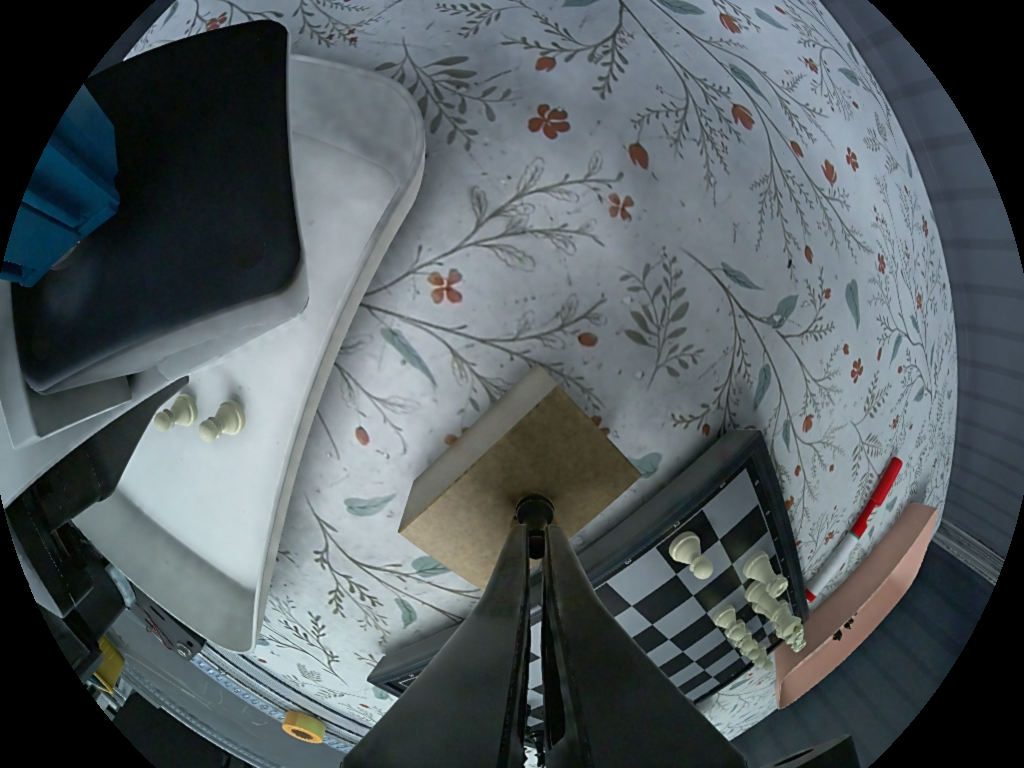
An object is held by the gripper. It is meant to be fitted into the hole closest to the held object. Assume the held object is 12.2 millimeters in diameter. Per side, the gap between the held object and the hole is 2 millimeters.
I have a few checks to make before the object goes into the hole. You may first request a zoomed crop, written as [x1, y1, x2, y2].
[470, 430, 610, 570]
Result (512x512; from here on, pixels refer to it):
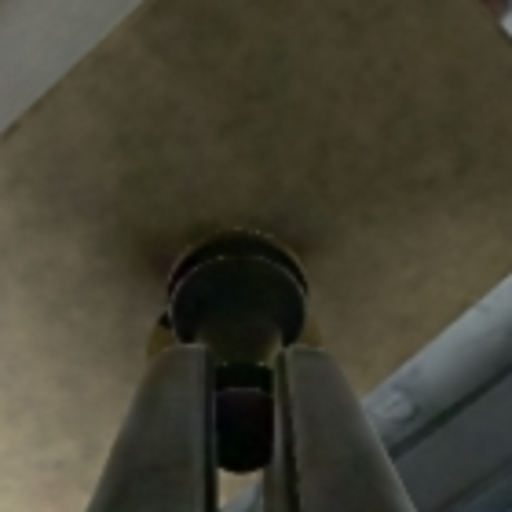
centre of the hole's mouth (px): (234, 353)
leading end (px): (237, 286)
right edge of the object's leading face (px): (306, 272)
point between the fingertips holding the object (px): (240, 396)
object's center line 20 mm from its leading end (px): (241, 426)
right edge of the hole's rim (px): (321, 329)
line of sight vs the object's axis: 32 deg
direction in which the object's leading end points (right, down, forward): [0.04, -0.22, 0.98]
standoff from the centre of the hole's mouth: 0.8 mm
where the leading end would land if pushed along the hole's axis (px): (236, 281)
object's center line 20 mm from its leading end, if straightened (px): (277, 427)

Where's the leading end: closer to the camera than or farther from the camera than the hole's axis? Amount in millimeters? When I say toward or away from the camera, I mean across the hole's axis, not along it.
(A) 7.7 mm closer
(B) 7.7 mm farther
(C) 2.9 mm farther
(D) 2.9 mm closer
A

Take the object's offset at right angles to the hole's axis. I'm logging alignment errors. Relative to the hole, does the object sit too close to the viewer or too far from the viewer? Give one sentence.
It sits too close to the viewer.

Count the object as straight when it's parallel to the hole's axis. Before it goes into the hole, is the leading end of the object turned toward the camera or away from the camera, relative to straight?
away

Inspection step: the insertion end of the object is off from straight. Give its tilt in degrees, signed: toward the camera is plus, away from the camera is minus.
-3°

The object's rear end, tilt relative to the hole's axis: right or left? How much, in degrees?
left, 7 deg

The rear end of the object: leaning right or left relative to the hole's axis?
left
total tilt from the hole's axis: 8 deg
